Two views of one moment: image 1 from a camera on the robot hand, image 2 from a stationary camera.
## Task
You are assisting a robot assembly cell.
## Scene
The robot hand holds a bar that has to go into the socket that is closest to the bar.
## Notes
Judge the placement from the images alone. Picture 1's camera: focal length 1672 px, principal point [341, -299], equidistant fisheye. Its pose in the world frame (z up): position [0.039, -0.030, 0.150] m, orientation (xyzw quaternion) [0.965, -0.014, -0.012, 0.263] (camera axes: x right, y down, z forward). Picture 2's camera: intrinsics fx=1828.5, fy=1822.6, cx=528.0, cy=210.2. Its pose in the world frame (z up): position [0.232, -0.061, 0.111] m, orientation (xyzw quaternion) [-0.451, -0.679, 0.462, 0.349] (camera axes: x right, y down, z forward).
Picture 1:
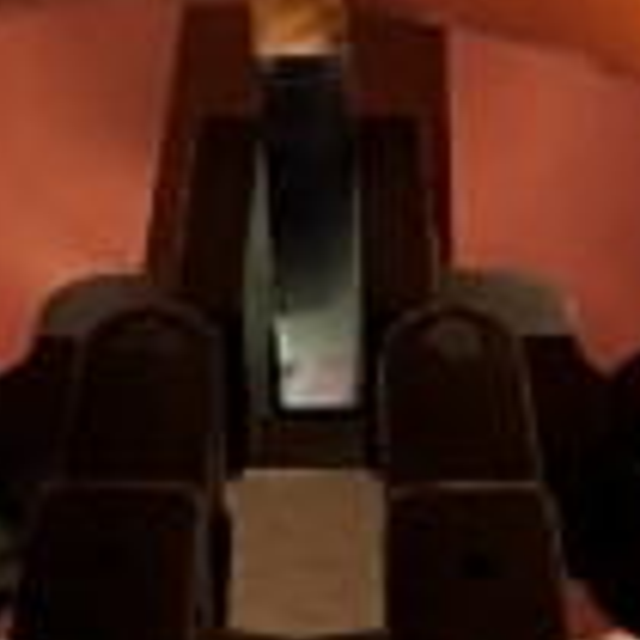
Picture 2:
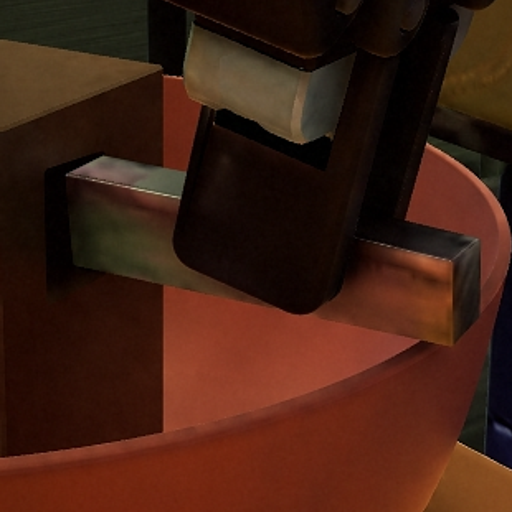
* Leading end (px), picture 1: [315, 364]
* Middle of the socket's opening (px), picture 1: [313, 355]
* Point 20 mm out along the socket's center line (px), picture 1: [306, 252]
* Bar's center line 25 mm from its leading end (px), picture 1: [309, 230]
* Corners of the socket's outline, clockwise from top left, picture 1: [259, 294], [375, 295], [372, 418], [248, 417]
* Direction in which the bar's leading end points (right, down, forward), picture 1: [0.02, 0.87, 0.50]
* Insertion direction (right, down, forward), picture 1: [0.03, 0.86, 0.51]
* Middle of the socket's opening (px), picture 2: [76, 224]
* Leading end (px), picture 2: [86, 207]
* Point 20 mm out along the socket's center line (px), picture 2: [203, 248]
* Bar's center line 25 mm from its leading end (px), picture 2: [245, 242]
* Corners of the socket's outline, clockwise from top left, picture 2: [43, 171], [105, 143], [107, 273], [46, 307]
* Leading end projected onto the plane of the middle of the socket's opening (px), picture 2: [74, 205]
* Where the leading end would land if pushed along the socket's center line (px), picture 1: [316, 373]
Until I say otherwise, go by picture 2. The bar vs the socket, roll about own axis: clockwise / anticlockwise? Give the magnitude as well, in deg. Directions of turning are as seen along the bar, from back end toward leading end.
7° anticlockwise
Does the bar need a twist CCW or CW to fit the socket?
It needs a 7° twist CW.
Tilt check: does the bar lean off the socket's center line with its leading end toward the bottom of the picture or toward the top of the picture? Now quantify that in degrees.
1° up
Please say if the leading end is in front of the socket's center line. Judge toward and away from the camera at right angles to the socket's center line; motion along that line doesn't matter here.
Yes
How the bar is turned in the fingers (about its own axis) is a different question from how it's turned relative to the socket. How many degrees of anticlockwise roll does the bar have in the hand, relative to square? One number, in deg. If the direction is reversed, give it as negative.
5
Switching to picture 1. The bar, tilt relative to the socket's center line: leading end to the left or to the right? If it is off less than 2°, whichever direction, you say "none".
none
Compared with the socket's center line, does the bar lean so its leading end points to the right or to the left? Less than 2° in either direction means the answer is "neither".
neither
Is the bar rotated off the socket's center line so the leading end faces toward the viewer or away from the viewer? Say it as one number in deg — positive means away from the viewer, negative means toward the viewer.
-1
